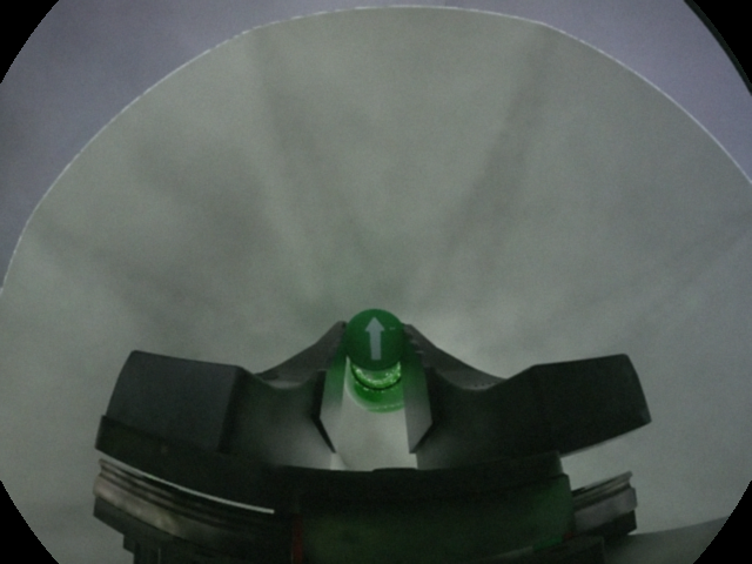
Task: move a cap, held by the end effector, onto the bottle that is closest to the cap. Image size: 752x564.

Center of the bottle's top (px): [377, 359]
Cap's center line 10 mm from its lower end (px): [375, 339]
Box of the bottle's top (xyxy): [352, 335, 401, 383]
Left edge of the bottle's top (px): [352, 359]
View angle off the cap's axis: 11°
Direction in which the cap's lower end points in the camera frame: [-0.03, 0.38, 0.92]

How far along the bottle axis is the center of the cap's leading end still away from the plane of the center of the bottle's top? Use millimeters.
Hard to tell from nearly end-on: probably 0 to 13 mm. A side view would settle it.
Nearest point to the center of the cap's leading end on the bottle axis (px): [376, 358]
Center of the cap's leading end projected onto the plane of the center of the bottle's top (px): [374, 344]

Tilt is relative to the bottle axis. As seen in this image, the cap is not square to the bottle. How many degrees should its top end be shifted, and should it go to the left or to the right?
6 degrees, to the left

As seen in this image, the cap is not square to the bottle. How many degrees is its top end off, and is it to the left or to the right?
6 degrees, to the right

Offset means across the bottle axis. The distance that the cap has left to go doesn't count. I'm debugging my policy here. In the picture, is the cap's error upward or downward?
Upward

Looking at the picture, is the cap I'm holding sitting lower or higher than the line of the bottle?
higher

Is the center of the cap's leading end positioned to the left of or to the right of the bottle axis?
Left
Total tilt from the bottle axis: 6°
